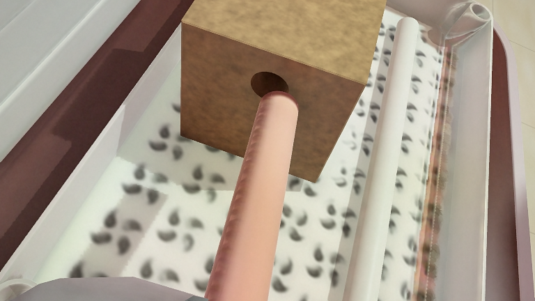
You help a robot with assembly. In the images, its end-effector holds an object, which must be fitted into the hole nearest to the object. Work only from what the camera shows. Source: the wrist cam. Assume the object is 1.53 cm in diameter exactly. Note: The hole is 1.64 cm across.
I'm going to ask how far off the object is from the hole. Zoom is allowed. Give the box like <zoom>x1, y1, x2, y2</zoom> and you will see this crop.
<zoom>150, 40, 380, 270</zoom>
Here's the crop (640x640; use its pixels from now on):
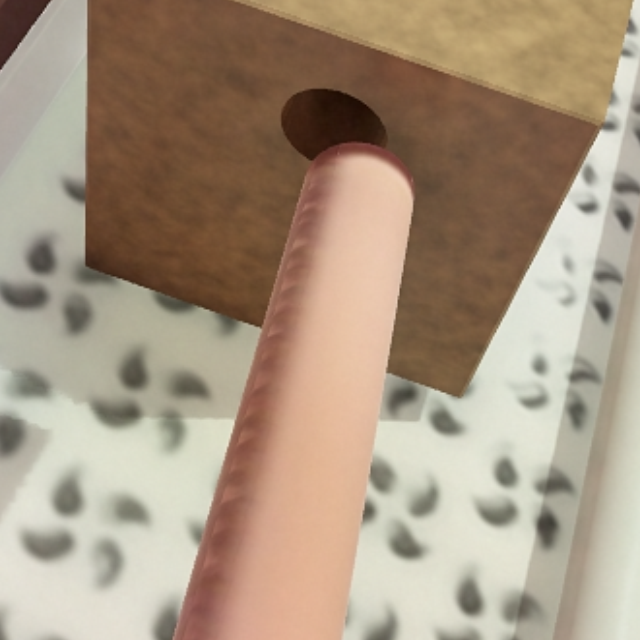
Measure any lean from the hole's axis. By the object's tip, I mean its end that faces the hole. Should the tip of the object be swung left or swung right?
It should be swung right.
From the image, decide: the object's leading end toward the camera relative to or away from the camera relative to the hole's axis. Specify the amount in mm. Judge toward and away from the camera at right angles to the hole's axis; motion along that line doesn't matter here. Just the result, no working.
toward, 4.5 mm
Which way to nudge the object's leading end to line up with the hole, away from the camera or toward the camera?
away
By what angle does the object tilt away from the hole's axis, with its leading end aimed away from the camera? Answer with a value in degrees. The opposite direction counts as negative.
+15
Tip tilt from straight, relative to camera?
15° away from the camera.
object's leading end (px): [359, 189]
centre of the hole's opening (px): [333, 131]
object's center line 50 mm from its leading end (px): [300, 449]
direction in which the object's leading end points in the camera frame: [0.15, -0.64, 0.76]
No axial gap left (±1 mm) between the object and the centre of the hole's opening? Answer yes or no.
no
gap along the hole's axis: 12.5 mm
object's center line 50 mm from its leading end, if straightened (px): [240, 497]
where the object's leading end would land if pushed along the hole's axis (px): [383, 128]
